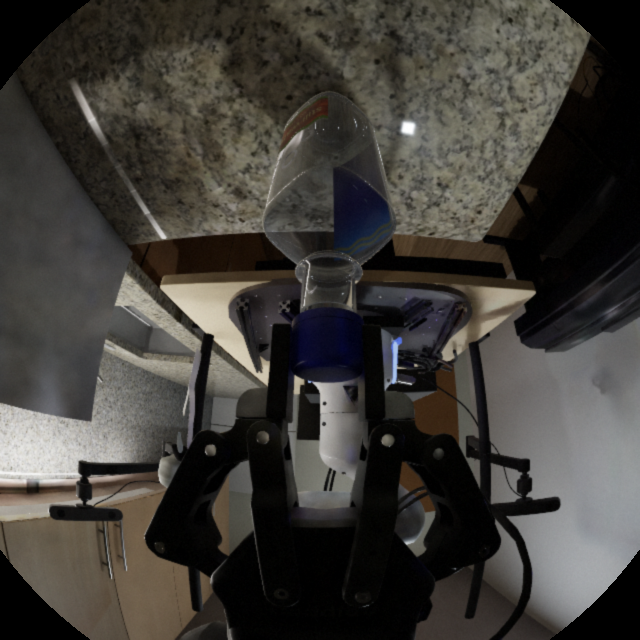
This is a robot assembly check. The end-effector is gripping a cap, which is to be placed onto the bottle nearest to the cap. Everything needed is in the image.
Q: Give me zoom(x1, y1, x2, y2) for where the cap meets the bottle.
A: zoom(260, 260, 420, 420)
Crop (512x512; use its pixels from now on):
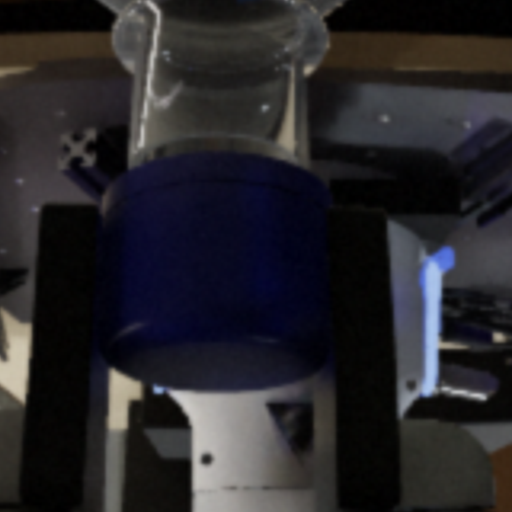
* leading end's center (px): (218, 207)
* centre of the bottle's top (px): (218, 170)
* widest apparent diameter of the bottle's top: 181 px
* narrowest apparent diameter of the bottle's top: 75 px
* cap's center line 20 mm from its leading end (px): (217, 352)
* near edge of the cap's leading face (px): (218, 149)
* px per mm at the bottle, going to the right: 7.2
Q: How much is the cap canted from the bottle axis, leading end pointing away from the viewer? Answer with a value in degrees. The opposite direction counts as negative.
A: 4
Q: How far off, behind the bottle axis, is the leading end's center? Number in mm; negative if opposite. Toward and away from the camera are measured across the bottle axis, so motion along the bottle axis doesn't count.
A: -3.4
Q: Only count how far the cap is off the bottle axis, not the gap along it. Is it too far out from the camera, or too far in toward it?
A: Too far in toward the camera, 3.4 mm.
